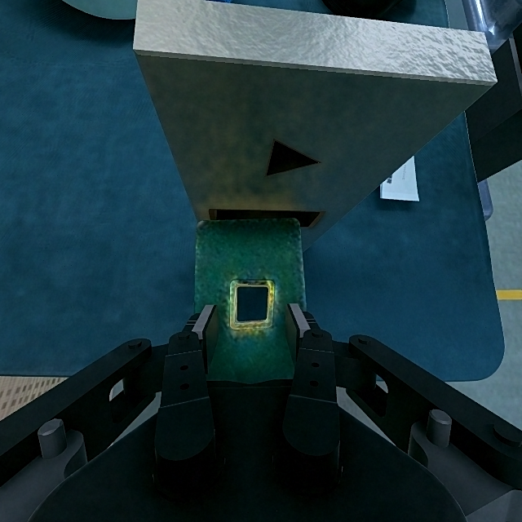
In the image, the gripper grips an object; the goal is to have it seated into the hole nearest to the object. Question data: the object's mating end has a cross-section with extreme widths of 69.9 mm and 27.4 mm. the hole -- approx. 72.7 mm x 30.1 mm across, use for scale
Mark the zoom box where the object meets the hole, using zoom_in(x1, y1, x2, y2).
zoom_in(90, 190, 360, 460)
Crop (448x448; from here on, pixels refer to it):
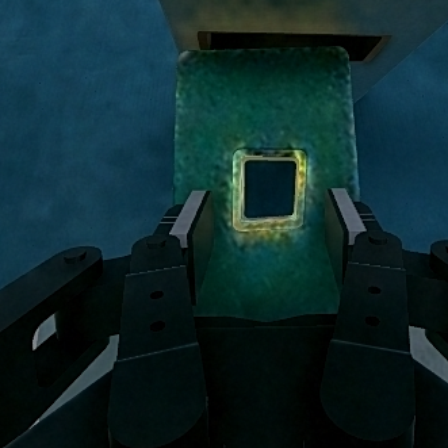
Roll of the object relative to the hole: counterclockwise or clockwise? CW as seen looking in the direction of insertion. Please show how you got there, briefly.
Across its leading end, its midline runs from (187, 58) to (340, 54)
Matched to the hole, that would run from (186, 56) to (339, 57)
So it's rolled about 5° counterclockwise
=> Counterclockwise
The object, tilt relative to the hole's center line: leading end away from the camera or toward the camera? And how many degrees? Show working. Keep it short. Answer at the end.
If it were straight, the object would be seen about 70° from end-on
It's seen about 73° from end-on
Its tail end leans 73 - 70 = 3° away from the camera, so its leading end points toward the camera
=> Toward, 3 deg
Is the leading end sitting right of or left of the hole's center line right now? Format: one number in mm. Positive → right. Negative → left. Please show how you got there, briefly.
Leading end at (264, 56), hole at (292, 48)
Gap along the axis ≈ 4.2 mm
Pushed straight in, it lands at (264, 47)
Its miss has a component of 27.9 px left
Scale that way ≈ 2.29 px/mm
Offset = 27.9 / 2.29 = 12.2 mm
=> -12.2
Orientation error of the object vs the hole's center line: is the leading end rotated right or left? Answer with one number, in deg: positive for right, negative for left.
0
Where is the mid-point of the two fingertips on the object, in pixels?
(269, 220)
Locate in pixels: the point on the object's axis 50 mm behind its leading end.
(267, 173)
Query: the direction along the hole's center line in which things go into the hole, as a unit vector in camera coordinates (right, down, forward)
[-0.03, -0.98, 0.21]
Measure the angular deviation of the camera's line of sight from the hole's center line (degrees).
69 deg
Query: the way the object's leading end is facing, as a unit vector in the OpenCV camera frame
[-0.03, -0.99, 0.16]
